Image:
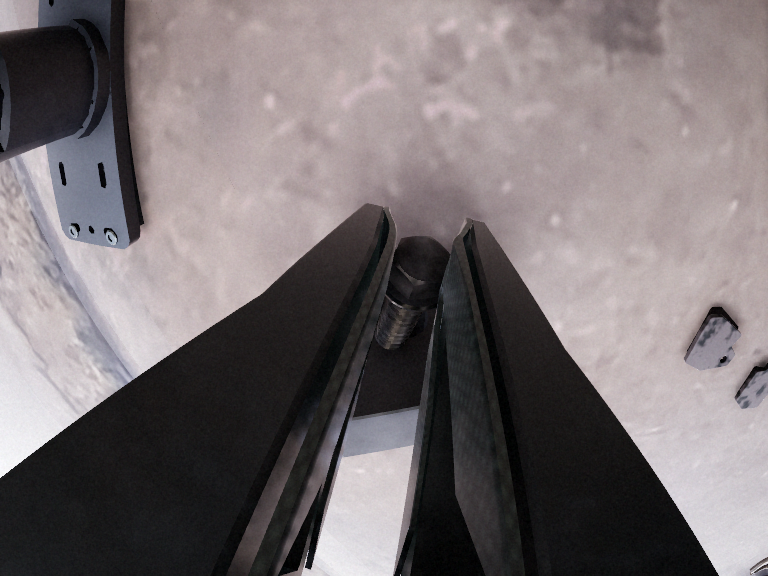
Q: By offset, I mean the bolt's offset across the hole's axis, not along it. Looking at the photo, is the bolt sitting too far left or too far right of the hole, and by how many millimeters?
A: Too far left, 3 mm
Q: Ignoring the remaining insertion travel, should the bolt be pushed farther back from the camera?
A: Yes.
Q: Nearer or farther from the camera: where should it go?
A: farther
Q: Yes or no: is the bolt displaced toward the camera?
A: Yes
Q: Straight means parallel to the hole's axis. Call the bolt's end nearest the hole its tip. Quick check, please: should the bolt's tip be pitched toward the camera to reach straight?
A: Yes
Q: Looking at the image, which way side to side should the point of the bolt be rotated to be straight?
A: Right
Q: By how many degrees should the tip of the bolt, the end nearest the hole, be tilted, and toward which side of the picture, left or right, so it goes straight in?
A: 10° to the right
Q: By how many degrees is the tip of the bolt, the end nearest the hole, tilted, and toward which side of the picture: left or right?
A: 10° to the left
